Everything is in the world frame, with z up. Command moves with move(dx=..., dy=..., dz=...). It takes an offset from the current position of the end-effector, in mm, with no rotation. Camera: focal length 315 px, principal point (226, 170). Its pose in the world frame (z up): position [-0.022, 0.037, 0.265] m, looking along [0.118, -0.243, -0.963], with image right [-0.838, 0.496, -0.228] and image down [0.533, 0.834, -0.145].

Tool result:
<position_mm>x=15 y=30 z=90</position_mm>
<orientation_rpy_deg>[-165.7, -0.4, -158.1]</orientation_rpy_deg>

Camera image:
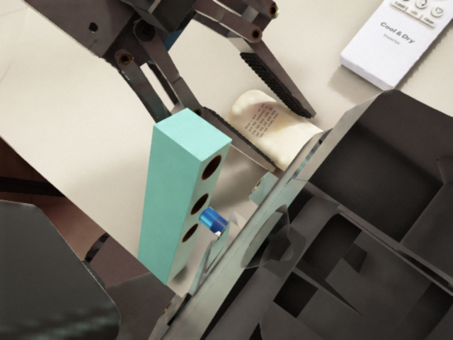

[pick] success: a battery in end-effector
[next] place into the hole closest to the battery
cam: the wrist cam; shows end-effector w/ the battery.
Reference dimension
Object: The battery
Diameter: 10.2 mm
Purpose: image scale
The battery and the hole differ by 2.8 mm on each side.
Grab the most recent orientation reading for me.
[-165.7, -0.4, -158.1]

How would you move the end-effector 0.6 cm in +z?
move(dx=0, dy=0, dz=6)
